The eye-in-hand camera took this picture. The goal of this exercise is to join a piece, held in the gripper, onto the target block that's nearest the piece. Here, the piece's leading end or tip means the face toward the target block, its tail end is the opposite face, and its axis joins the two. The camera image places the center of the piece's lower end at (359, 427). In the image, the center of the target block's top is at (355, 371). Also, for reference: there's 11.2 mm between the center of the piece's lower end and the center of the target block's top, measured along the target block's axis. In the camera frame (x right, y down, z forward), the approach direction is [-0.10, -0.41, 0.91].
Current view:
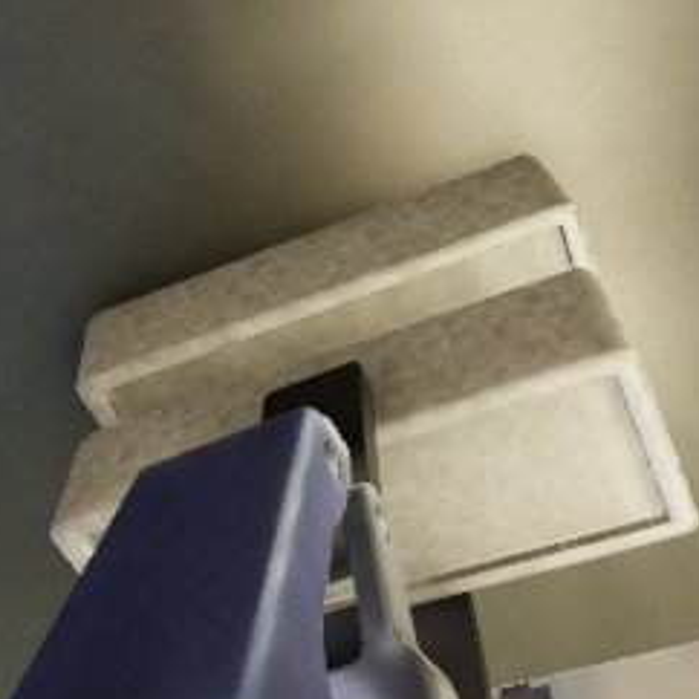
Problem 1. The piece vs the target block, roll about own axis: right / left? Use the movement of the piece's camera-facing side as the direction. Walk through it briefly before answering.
Across its leading end, its midline runs from (133, 498) to (618, 346)
Matched to the target block, that would run from (125, 487) to (623, 360)
So it's rolled about 4° left
Answer: Left
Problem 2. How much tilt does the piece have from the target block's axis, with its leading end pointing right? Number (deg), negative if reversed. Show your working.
Leading end at (359, 427)
10 mm back along its center line: (358, 458)
If it were straight, that would be at (364, 458)
The difference has a component of 6.4 px left
At about 4.47 px/mm, that's 6.4 / 4.47 = 1.4 mm
Its tail end leans asin(1.4 / 10) = 8° that way, so its leading end points right
Answer: 8
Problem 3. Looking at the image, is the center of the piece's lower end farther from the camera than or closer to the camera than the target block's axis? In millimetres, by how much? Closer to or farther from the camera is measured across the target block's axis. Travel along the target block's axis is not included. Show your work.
Leading end at (359, 427), target block at (355, 371)
Gap along the axis ≈ 11.2 mm
Pushed straight on, it lands at (354, 396)
Its miss has a component of 24.4 px farther from the camera
Scale that way ≈ 3.28 px/mm
Offset = 24.4 / 3.28 = 7.4 mm
Answer: Farther, 7.4 mm
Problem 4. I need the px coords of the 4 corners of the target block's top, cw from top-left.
(69, 385), (579, 197), (623, 359), (159, 523)
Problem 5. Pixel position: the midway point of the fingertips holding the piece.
(372, 476)
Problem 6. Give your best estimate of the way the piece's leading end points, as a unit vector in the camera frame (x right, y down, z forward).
[0.05, -0.41, 0.91]
